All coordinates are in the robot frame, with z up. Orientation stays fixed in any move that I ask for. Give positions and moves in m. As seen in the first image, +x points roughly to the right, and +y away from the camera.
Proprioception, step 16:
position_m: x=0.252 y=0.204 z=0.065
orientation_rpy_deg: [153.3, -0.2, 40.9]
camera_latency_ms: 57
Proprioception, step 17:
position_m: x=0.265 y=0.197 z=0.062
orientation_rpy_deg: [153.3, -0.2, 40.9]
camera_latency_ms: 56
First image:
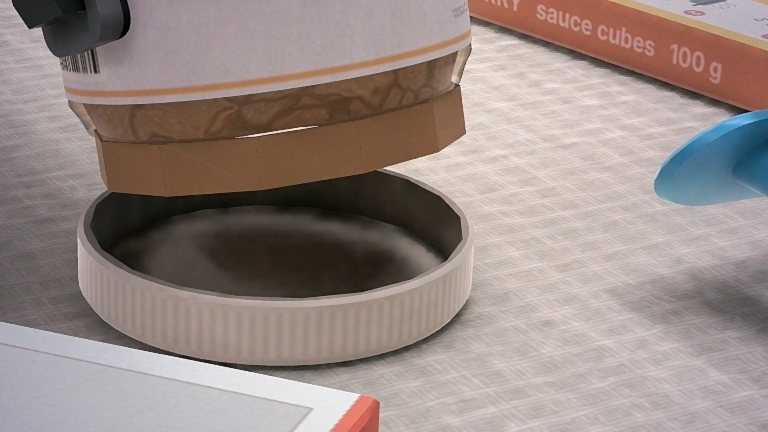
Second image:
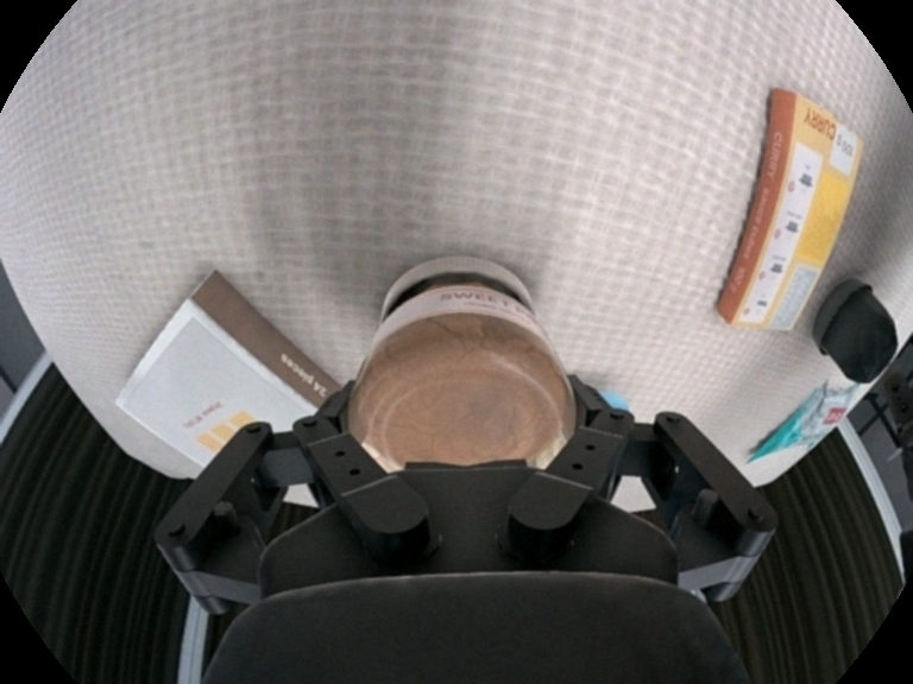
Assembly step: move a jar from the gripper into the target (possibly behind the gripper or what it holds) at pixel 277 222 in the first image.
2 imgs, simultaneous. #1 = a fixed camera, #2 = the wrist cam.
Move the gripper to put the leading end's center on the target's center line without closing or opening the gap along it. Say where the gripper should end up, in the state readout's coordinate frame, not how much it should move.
x=0.264 y=0.196 z=0.062
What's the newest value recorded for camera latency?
56 ms
